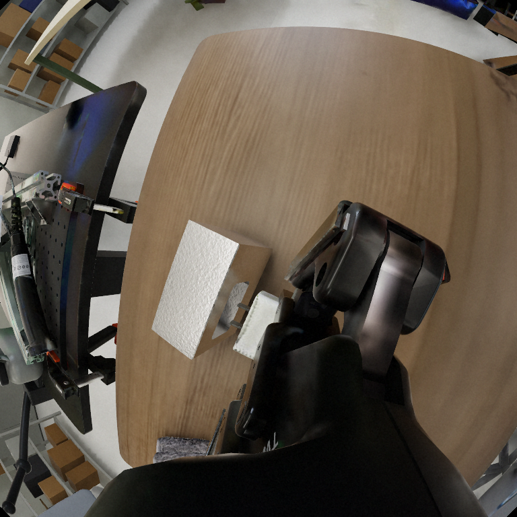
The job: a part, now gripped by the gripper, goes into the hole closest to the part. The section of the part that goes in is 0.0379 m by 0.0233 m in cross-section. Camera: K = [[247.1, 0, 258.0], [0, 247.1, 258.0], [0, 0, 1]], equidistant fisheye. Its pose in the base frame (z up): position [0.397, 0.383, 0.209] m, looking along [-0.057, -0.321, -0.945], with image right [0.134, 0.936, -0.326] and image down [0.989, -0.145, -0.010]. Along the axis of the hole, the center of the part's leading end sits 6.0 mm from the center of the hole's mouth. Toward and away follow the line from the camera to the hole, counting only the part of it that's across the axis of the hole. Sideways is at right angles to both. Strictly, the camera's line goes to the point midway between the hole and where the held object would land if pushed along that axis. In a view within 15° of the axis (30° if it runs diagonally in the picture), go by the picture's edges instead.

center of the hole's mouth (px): (231, 310)
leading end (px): (234, 313)
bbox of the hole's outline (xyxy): [210, 280, 250, 341]
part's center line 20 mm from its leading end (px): (263, 327)
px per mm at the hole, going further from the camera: 0.5
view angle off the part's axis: 81°
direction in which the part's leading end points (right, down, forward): [-0.90, -0.40, 0.16]
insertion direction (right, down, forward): [-0.85, -0.42, 0.30]
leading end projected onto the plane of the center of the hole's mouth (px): (226, 308)

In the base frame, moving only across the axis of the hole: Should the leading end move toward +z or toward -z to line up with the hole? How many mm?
-z, 9 mm

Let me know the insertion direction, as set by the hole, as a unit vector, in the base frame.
[-0.55, -0.83, 0.00]

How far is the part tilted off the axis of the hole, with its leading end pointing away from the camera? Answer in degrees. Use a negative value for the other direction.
-8

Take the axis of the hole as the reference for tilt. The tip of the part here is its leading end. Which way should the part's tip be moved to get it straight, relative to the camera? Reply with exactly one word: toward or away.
away

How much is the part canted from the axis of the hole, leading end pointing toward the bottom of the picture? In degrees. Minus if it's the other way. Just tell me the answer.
+4

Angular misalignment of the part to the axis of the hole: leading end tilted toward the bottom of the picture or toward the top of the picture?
down

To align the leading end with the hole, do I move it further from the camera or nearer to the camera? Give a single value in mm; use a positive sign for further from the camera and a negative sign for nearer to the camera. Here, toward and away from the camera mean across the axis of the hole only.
+10

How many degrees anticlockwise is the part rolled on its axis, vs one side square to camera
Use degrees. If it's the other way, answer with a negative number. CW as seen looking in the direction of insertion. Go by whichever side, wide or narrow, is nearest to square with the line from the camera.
+20
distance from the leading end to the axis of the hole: 10 mm
